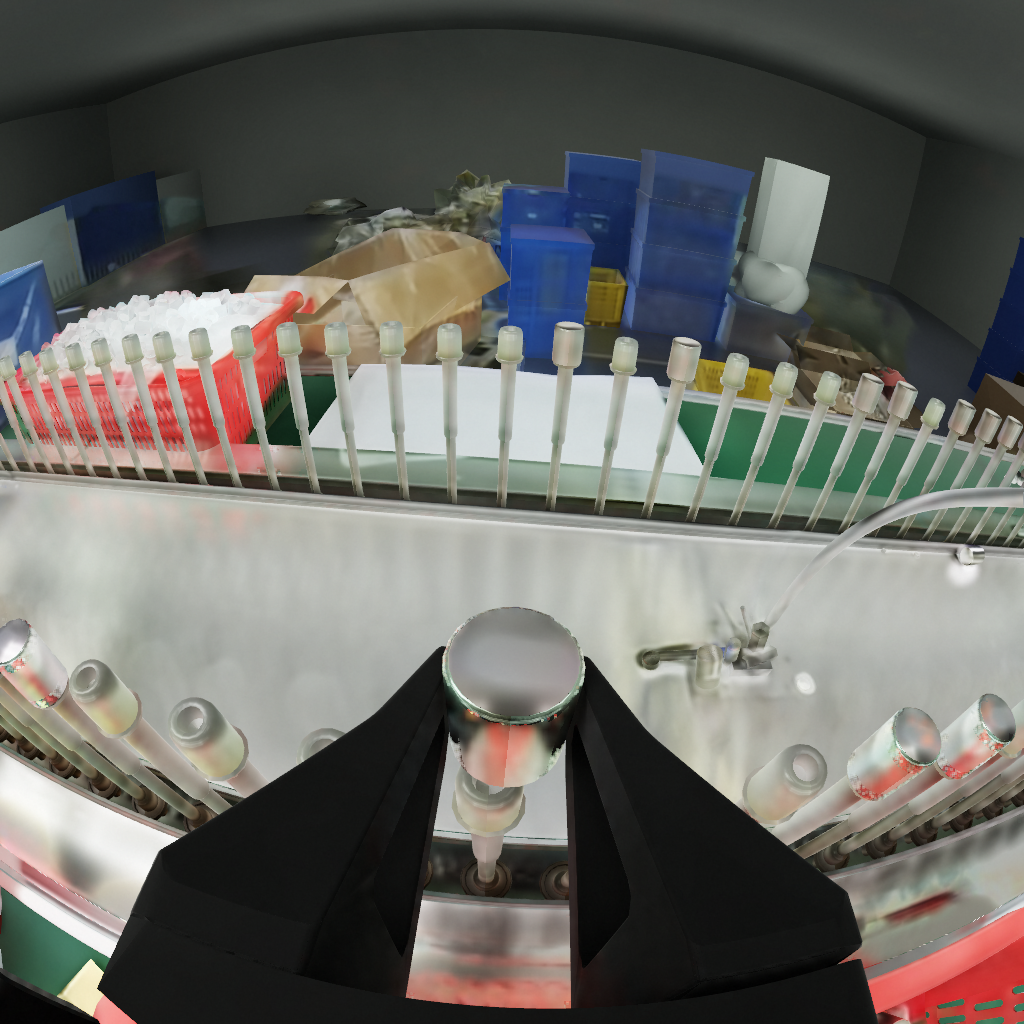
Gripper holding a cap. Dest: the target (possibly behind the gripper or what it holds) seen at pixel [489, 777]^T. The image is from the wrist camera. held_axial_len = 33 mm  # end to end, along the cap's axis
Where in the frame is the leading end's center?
(507, 735)
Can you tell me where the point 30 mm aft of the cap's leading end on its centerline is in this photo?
(513, 665)
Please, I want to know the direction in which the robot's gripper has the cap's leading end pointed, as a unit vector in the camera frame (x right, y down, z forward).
[-0.05, 0.76, 0.64]
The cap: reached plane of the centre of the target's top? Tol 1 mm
no
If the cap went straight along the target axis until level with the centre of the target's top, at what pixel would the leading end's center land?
(501, 784)
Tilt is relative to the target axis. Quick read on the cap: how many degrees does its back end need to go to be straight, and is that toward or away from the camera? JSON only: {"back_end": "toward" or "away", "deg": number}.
{"back_end": "toward", "deg": 2}
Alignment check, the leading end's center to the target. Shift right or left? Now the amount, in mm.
left, 3 mm
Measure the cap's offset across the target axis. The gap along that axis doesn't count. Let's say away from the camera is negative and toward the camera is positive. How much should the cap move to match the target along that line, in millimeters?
-2 mm
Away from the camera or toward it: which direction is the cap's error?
Toward the camera.
